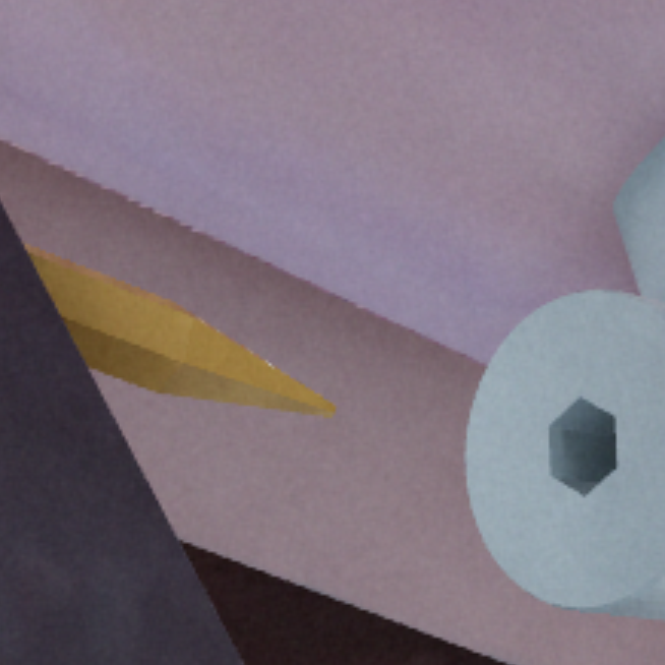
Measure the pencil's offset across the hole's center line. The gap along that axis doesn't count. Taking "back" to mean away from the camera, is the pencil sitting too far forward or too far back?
too far back

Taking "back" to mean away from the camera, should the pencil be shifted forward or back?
forward

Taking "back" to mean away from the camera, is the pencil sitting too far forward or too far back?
too far back

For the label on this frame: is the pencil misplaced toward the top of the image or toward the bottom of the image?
Bottom

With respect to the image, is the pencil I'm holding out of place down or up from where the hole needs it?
down

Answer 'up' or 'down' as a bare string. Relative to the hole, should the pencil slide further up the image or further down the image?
up

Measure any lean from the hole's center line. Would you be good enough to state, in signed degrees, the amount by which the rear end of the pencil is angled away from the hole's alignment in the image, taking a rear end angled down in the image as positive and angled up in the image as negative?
-9°

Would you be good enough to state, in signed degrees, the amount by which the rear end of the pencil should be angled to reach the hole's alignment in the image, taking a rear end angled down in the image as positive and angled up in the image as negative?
+9°

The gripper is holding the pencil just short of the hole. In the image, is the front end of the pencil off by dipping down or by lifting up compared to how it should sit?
down

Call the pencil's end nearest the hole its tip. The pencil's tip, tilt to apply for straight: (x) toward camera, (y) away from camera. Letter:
y
